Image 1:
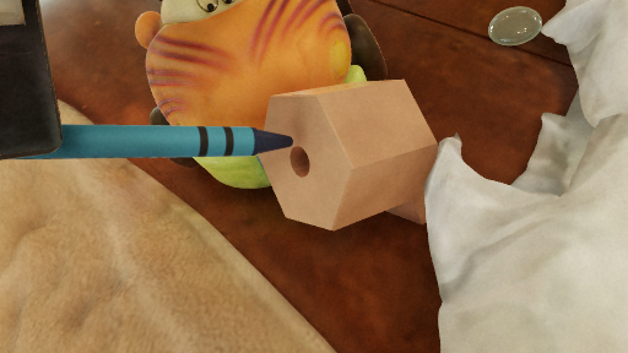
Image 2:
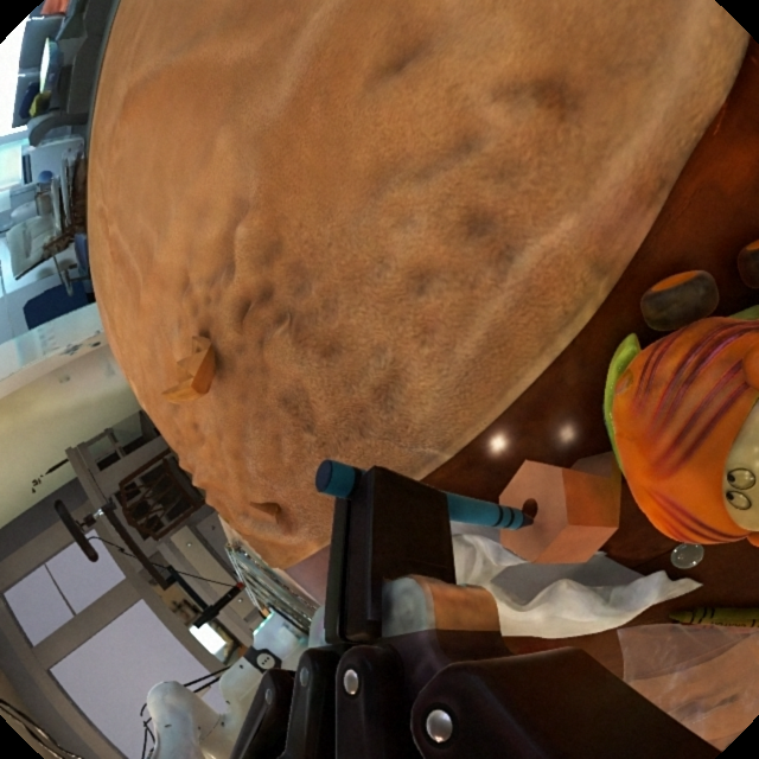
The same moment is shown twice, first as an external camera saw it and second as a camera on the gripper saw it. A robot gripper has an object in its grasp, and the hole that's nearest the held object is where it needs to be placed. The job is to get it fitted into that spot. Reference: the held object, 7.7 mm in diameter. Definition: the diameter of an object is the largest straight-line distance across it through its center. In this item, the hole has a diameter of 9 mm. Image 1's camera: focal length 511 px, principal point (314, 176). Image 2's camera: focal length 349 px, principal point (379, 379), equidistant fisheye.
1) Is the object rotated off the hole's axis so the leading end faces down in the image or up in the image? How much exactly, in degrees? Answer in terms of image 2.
down, 2°
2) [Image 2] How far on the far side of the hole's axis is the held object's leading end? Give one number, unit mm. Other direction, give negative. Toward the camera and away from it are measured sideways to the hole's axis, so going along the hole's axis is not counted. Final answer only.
-4.3
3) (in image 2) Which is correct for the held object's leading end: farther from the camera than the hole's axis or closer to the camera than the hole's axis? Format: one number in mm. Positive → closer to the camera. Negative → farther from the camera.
+4.3
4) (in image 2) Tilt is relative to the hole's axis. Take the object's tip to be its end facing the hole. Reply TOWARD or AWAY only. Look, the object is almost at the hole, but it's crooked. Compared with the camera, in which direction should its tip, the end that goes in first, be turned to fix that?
TOWARD
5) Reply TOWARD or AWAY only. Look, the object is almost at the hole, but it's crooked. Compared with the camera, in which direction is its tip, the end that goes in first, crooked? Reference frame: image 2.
AWAY
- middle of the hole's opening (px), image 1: (299, 161)
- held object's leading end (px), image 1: (292, 141)
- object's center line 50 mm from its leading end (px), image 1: (93, 141)
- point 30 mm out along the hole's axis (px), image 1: (203, 187)
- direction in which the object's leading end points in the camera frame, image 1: [0.88, -0.03, 0.47]
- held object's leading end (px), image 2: (531, 521)
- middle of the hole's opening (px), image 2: (529, 509)
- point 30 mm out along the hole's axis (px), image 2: (467, 500)
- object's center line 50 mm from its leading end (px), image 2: (438, 504)
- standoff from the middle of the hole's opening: 2.2 mm
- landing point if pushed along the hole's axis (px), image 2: (535, 522)
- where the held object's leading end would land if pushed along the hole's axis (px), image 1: (298, 140)
